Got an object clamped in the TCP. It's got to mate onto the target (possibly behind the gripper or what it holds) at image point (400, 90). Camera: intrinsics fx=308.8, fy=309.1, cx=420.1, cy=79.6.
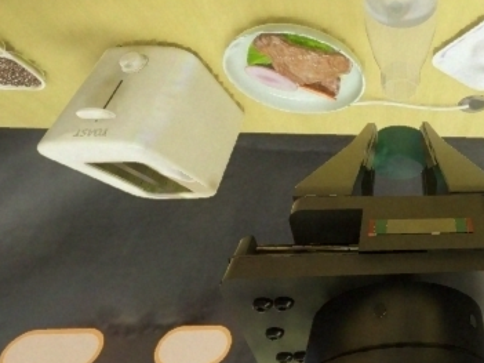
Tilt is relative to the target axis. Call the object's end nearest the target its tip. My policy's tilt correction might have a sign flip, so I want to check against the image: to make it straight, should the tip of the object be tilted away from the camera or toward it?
The tip should be tilted toward the camera.
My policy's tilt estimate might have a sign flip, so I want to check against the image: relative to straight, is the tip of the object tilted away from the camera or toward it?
The tip is tilted away from the camera.
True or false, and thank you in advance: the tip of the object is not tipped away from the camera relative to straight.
False
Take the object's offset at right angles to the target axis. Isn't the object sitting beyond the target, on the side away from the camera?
Yes
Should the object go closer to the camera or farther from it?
Closer
